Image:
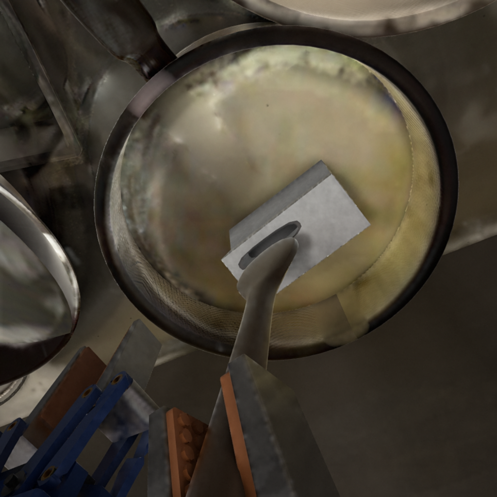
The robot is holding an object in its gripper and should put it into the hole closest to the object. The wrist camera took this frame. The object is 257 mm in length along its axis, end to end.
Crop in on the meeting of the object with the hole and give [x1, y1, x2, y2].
[170, 140, 350, 320]
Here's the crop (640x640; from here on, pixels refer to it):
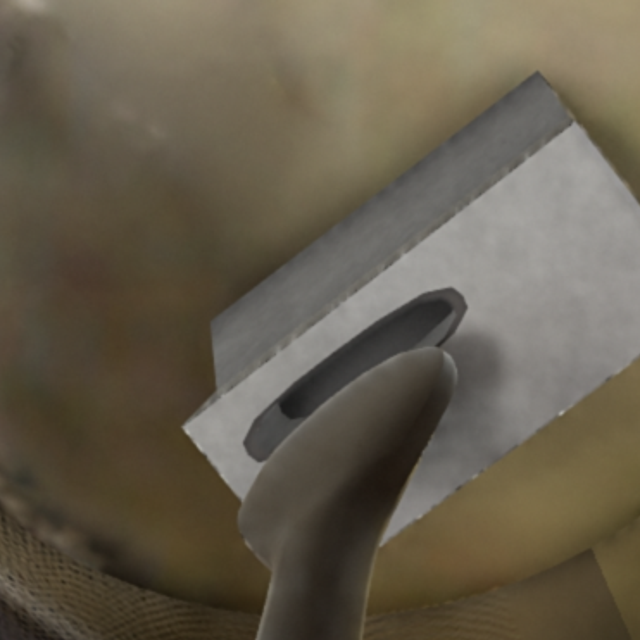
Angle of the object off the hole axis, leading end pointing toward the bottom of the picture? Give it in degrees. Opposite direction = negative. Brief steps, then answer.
Leading end at (356, 394)
50 mm back along its center line: (334, 487)
If it were straight, that would be at (320, 465)
The difference has a component of 21.3 px toward the bottom of the picture
At about 7.39 px/mm, that's 21.3 / 7.39 = 2.9 mm
Its rear end leans asin(2.9 / 50) = 3° that way, so its leading end points toward the top of the picture
Answer: -3
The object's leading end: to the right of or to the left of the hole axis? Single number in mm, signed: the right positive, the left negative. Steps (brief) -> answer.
Leading end at (356, 394), hole at (353, 376)
Gap along the axis ≈ 4.4 mm
Pushed straight in, it lands at (359, 389)
Its miss has a component of 6.1 px to the right
Scale that way ≈ 6.09 px/mm
Offset = 6.1 / 6.09 = 1.0 mm
Answer: 1.0
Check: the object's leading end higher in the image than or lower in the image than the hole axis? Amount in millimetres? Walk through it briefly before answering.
Leading end at (356, 394), hole at (353, 376)
Gap along the axis ≈ 4.4 mm
Pushed straight in, it lands at (359, 389)
Its miss has a component of 13.0 px toward the bottom of the picture
Scale that way ≈ 6.01 px/mm
Offset = 13.0 / 6.01 = 2.2 mm
Answer: 2.2 mm lower
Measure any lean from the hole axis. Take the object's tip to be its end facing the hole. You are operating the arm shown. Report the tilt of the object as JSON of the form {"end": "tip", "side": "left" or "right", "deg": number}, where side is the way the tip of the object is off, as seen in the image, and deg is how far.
{"end": "tip", "side": "left", "deg": 2}
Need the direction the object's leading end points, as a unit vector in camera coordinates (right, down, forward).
[0.10, -0.24, 0.97]
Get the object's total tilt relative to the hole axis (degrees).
4
